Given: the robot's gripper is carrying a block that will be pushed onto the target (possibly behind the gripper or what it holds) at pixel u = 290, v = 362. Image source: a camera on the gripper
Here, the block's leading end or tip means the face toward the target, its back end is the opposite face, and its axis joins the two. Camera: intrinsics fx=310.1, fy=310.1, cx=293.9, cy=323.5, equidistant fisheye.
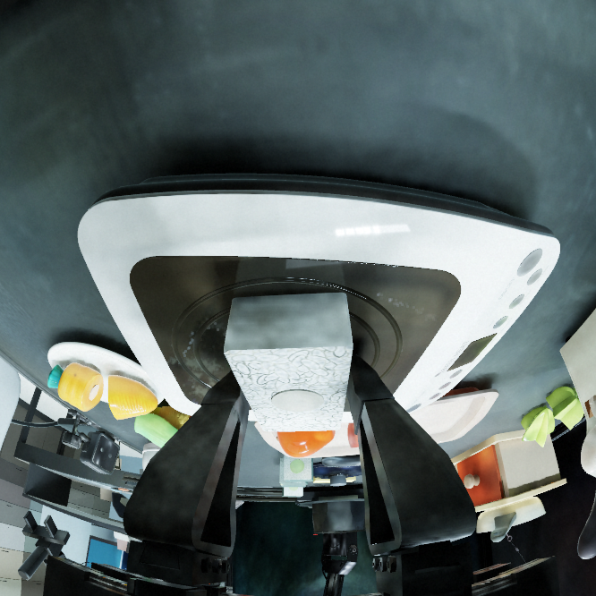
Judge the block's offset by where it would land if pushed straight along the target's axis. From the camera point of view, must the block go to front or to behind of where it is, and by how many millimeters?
To behind, 7 mm

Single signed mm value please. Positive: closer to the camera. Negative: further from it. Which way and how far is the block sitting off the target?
7

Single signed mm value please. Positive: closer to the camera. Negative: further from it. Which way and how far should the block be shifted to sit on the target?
-7

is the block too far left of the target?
no

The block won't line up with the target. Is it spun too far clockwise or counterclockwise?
It's spun 8° too far counterclockwise.

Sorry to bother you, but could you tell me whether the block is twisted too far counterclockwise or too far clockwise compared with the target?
Counterclockwise

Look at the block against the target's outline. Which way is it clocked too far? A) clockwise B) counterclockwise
B
